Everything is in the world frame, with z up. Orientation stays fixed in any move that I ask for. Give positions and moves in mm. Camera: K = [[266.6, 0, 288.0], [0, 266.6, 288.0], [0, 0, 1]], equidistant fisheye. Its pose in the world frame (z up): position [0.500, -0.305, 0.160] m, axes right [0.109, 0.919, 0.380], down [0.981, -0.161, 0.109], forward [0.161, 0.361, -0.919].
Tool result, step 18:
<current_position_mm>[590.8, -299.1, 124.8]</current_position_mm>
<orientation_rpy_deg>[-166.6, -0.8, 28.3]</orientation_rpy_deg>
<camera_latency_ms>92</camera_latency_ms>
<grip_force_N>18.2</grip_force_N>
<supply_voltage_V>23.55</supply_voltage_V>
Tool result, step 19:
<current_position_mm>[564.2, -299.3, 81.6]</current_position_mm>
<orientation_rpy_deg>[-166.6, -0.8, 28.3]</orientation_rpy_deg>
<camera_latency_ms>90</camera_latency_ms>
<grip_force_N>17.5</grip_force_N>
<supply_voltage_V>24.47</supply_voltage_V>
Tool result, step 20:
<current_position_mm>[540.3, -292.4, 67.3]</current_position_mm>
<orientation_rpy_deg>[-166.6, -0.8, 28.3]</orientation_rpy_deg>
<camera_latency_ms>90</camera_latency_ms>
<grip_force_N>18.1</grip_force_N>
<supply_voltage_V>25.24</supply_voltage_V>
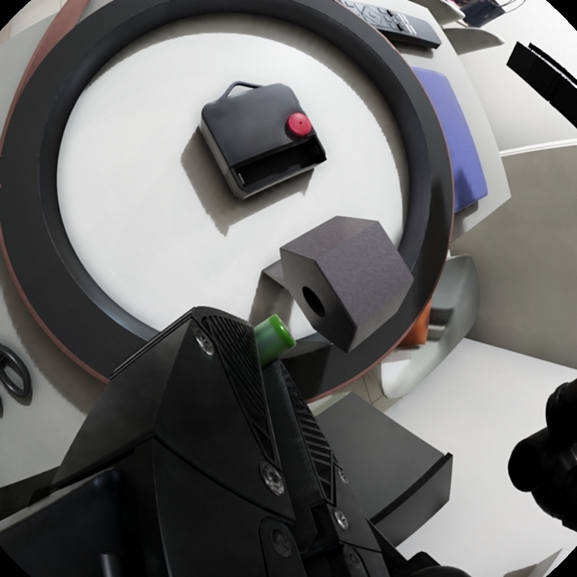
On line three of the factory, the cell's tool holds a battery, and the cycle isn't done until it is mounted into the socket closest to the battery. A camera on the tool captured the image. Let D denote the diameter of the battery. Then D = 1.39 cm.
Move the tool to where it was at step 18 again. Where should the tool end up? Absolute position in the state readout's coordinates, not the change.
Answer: [590.8, -299.1, 124.8]
